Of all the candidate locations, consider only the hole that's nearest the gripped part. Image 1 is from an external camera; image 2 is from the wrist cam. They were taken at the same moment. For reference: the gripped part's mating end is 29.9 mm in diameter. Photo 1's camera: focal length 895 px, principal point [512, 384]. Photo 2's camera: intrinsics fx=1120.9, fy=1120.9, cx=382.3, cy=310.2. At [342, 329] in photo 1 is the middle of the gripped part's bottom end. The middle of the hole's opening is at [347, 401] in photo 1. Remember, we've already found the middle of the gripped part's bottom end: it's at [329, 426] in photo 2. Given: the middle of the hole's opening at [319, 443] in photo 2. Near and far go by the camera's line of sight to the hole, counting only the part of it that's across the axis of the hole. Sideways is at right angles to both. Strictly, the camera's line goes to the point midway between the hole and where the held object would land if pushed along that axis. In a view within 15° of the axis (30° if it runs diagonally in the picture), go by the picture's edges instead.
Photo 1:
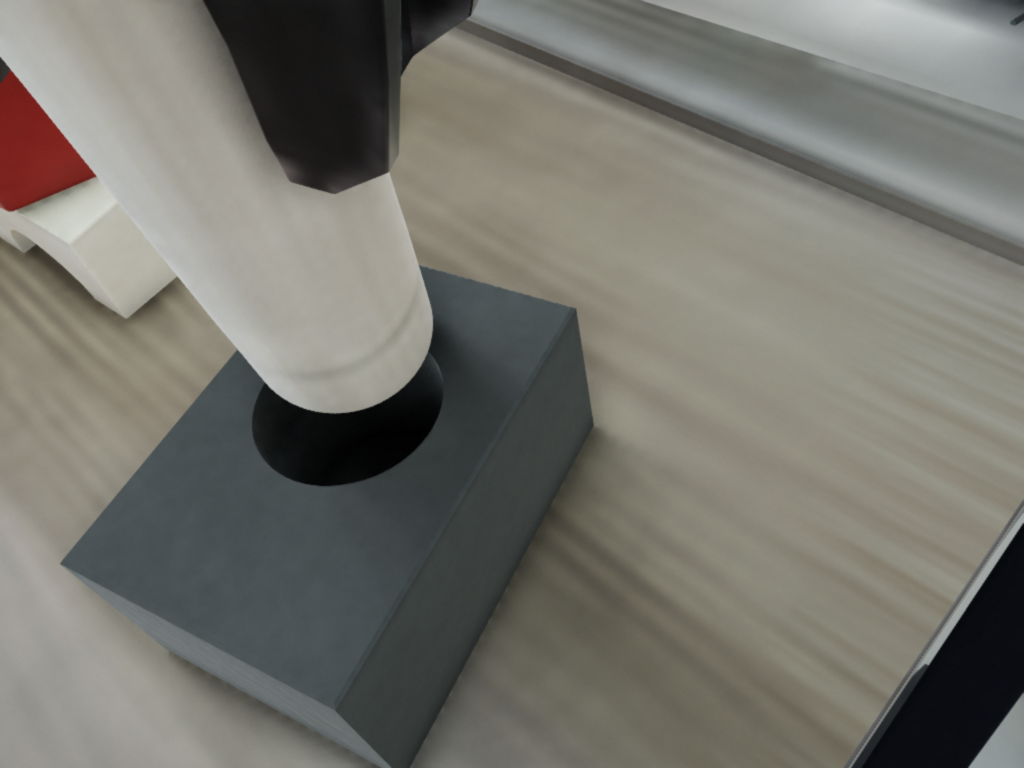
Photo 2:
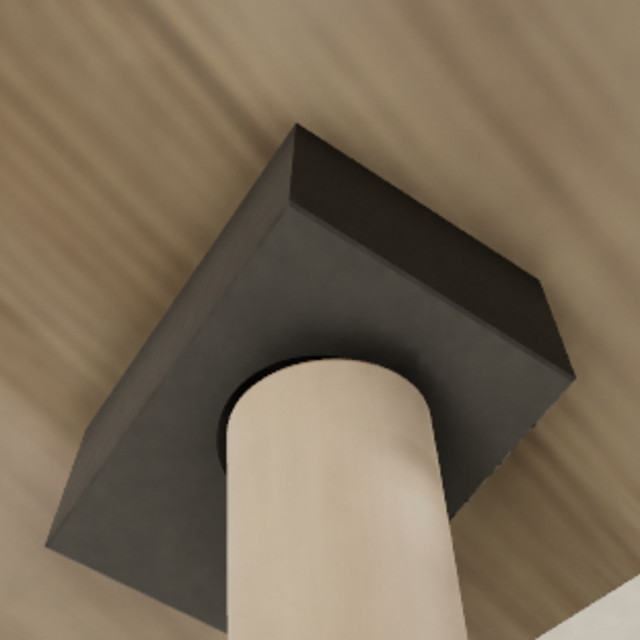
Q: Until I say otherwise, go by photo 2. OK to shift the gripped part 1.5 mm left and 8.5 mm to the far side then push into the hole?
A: No. Tilt the gripped part's back end 5 degrees left and 16 degrees to the near side, pivoting on its leading end. Then make that move, and guide it straight in.
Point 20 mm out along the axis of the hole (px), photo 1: [305, 321]
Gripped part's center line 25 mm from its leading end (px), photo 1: [301, 250]
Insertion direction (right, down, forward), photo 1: [0.16, 0.60, 0.78]
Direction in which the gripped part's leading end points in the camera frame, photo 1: [0.04, 0.37, 0.93]
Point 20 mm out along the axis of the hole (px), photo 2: [318, 524]
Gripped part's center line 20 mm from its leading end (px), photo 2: [340, 540]
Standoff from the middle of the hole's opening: 7.9 mm
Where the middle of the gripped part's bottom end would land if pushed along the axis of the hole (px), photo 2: [329, 397]
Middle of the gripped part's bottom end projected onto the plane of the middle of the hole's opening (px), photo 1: [356, 360]
